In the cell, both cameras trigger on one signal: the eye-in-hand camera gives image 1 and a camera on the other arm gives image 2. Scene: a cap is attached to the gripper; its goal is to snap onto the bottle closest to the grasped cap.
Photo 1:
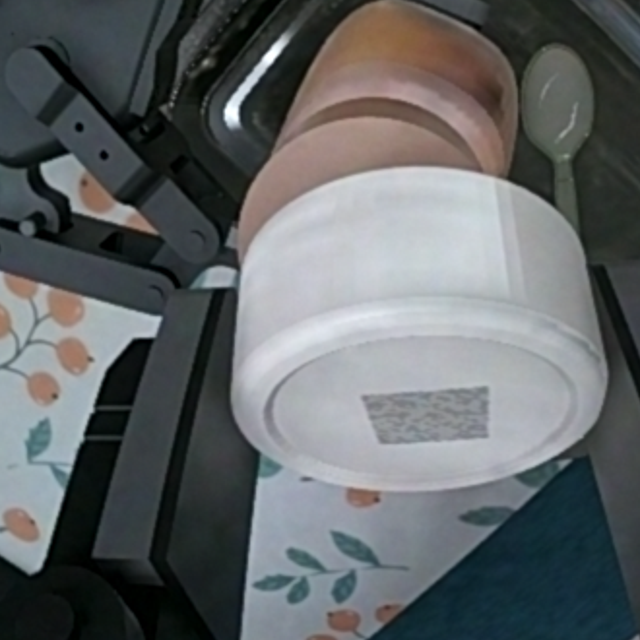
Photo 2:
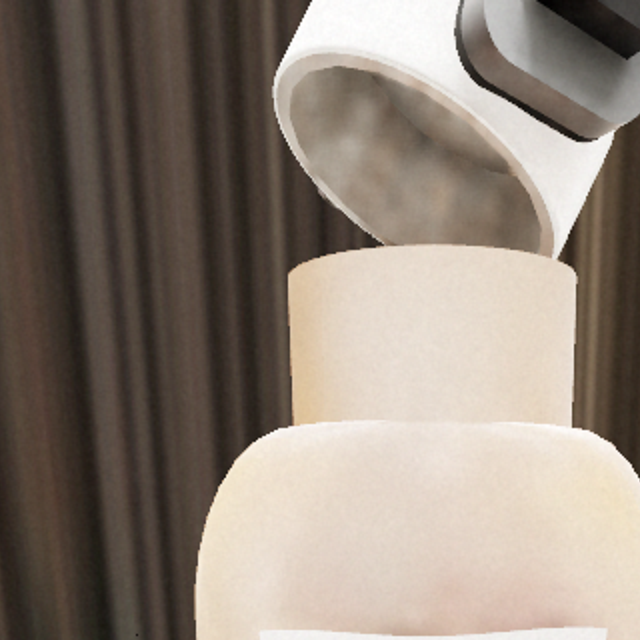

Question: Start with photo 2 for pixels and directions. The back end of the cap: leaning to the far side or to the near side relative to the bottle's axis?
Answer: far side
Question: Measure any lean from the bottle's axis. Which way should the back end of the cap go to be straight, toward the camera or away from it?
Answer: Toward the camera, by 14°.
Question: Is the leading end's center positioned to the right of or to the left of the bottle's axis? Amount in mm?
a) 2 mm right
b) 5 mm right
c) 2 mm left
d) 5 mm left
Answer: c
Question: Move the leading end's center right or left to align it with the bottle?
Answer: right
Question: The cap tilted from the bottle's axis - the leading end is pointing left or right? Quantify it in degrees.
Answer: 27 deg left
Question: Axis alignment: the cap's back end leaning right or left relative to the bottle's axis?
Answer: right
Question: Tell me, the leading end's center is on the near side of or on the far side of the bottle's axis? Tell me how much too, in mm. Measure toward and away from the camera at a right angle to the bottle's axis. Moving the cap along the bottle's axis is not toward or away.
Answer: 5 mm to the far side
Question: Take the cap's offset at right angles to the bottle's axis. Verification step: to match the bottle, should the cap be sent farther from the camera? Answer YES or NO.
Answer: NO
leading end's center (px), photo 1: [414, 290]
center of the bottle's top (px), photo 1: [370, 252]
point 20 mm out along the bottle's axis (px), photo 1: [363, 313]
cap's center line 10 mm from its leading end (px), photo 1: [418, 360]
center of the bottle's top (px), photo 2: [431, 282]
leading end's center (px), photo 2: [415, 184]
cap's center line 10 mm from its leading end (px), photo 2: [450, 114]
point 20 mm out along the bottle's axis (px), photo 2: [430, 103]
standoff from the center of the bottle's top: 13 mm
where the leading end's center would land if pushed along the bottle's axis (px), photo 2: [416, 291]
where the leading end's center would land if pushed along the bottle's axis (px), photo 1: [413, 253]
